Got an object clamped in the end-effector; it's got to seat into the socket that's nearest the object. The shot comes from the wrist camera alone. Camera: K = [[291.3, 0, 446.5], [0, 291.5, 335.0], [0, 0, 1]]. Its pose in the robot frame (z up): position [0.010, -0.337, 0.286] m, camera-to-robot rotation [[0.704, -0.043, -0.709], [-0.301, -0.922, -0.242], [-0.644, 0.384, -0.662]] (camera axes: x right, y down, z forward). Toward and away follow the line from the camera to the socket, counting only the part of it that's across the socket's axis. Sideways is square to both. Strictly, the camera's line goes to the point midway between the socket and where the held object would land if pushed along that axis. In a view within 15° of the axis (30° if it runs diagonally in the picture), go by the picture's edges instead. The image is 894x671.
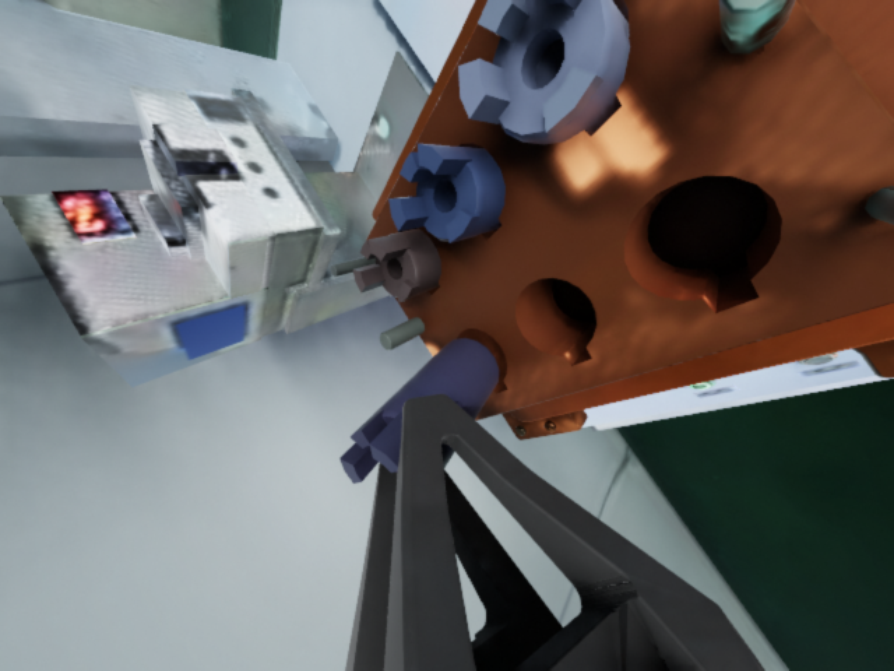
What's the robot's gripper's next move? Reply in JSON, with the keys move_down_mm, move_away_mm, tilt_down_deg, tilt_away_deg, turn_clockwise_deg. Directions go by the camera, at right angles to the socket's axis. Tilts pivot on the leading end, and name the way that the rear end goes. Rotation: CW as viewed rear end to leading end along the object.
{"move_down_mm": 2.1, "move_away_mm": -0.2, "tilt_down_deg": -9, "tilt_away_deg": 7, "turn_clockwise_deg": 0}
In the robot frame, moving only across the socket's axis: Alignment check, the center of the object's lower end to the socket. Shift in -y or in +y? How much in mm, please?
-y, 1.8 mm
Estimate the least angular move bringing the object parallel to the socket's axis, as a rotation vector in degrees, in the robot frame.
[-4, -10, 0]
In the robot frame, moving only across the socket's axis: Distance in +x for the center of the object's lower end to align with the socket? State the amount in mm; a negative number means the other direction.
1.2
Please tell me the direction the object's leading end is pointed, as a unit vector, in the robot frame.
[-0.18, 0.08, -0.98]
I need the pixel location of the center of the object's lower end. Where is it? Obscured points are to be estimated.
[469, 365]
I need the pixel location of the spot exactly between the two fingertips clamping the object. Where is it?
[411, 421]
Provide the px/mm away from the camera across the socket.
1.5
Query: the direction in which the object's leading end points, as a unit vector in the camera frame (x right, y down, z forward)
[0.48, -0.44, 0.76]
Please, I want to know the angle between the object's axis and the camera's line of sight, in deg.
41.9°
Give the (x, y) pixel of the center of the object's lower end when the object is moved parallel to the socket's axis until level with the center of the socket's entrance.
[479, 358]
